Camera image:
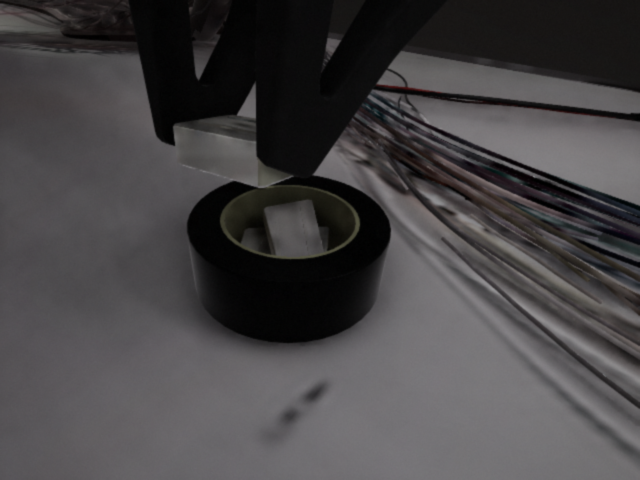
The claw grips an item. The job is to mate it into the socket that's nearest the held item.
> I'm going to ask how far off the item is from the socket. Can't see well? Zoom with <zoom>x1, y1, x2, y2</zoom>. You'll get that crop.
<zoom>0, 70, 390, 460</zoom>
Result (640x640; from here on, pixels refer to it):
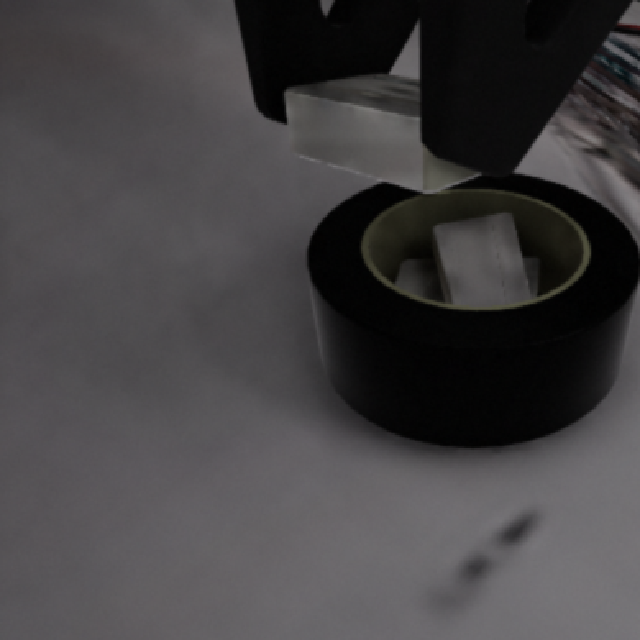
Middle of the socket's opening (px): (477, 240)
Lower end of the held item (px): (401, 156)
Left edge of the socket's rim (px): (368, 240)
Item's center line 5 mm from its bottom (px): (399, 118)
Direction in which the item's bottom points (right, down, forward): [-0.04, 0.90, 0.43]
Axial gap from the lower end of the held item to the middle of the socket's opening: 22 mm
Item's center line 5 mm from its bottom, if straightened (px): (399, 120)
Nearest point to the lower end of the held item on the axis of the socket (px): (480, 118)
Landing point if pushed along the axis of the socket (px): (408, 288)

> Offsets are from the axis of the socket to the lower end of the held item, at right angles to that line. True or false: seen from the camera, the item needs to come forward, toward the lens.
False

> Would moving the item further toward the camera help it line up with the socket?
No

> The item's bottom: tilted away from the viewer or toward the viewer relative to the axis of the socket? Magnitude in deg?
Toward, 10 deg

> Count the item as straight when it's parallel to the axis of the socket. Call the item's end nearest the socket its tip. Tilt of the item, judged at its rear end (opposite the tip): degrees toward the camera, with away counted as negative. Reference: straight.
-10°
